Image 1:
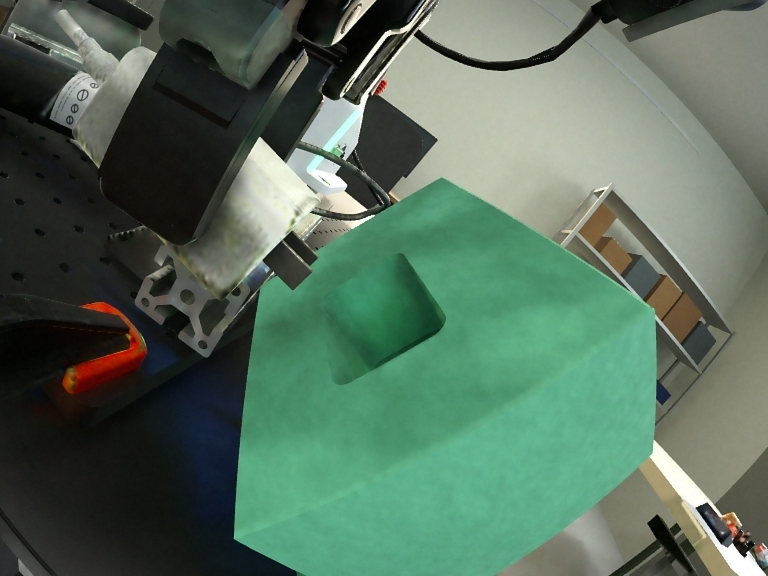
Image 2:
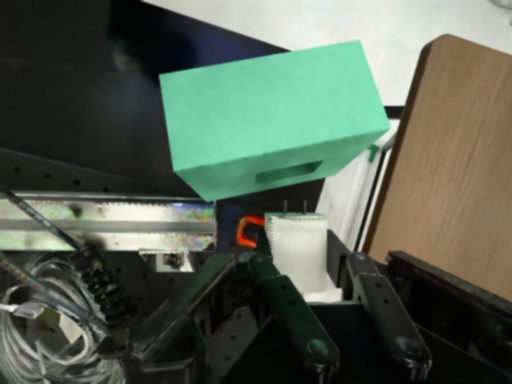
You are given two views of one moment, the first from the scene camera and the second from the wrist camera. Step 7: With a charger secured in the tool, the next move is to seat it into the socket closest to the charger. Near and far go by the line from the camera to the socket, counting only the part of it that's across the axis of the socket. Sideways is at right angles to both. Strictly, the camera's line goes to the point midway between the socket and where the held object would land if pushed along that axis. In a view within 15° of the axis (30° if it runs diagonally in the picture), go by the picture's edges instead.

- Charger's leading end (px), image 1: (306, 272)
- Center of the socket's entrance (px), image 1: (372, 308)
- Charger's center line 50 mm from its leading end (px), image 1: (158, 117)
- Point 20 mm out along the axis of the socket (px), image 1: (328, 242)
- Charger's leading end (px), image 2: (294, 200)
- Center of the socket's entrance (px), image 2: (287, 173)
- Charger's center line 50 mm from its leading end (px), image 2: (294, 276)
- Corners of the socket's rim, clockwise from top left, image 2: (255, 173), (325, 159), (313, 172), (255, 184)
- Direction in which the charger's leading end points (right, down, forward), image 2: [0.01, -1.00, 0.00]
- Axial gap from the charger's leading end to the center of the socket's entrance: 17 mm
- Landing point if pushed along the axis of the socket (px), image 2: (288, 175)
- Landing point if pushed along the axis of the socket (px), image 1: (347, 327)
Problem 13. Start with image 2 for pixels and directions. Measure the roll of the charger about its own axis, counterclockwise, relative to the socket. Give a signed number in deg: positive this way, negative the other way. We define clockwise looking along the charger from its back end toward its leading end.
-1.2
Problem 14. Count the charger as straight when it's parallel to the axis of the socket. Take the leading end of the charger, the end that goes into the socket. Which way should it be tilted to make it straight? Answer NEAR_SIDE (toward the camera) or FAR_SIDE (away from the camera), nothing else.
FAR_SIDE
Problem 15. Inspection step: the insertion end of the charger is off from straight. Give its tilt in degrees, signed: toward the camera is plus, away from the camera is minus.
9.6°
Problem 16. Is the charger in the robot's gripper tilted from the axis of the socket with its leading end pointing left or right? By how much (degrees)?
Right, 14.4°
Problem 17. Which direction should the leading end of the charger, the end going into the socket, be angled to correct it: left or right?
left
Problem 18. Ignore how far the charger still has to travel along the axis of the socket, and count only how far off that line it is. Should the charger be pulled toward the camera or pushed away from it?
pulled
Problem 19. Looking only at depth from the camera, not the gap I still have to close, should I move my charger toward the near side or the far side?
Toward the near side.
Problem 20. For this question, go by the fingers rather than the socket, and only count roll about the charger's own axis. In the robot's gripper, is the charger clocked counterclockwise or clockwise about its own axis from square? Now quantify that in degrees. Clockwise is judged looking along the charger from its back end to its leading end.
Clockwise, 0.4°
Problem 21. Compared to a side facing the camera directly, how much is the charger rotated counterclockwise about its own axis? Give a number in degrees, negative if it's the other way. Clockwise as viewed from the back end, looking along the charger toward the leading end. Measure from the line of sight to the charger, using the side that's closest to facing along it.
-12.3
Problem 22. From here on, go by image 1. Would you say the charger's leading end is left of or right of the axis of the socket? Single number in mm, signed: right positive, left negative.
-8
